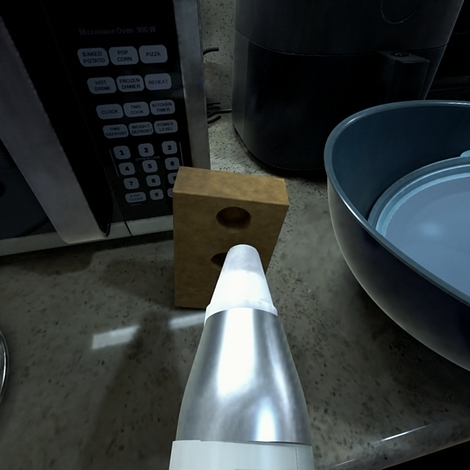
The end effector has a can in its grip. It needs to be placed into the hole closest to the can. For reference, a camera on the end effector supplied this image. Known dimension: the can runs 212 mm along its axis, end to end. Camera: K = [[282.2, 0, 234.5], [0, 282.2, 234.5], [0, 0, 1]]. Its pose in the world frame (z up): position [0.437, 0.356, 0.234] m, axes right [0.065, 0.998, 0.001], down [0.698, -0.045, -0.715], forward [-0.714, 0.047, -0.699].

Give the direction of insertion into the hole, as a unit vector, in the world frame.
[-1.00, 0.07, 0.00]

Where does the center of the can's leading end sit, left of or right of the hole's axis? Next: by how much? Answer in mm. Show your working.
Leading end at [243, 250], hole at [233, 220]
Gap along the axis ≈ 23.3 mm
Pushed straight in, it lands at [242, 224]
Its miss has a component of 9.0 px right
Scale that way ≈ 1.54 px/mm
Offset = 9.0 / 1.54 = 5.8 mm
Answer: 5.8 mm right

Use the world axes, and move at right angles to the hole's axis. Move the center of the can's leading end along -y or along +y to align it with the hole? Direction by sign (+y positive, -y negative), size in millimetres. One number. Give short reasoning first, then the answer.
Move right ≈ -5.8 mm, along [0.07, 1.00, 0.01]
Move farther from the camera ≈ -3.6 mm, along [0.00, 0.01, -1.00]
y: -5.8 × 1.0 + -3.6 × 0.01 = -5.8 mm
Answer: -5.8

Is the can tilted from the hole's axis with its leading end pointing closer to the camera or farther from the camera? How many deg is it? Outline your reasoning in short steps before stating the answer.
If it were straight, the can would be seen about 48° from end-on
It's seen about 54° from end-on
Its rear end leans 54 - 48 = 6° farther from the camera, so its leading end points closer to the camera
Answer: 6° closer

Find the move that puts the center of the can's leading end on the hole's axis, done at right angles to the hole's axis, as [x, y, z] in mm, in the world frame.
[-0.4, -5.8, 3.5]

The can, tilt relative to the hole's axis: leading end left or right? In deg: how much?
1° right

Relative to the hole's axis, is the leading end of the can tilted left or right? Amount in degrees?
1° right

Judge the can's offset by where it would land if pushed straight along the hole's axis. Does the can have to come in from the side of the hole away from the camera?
Yes

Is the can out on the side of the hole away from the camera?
Yes
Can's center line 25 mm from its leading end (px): [242, 288]
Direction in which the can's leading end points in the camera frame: [0.03, -0.78, 0.63]
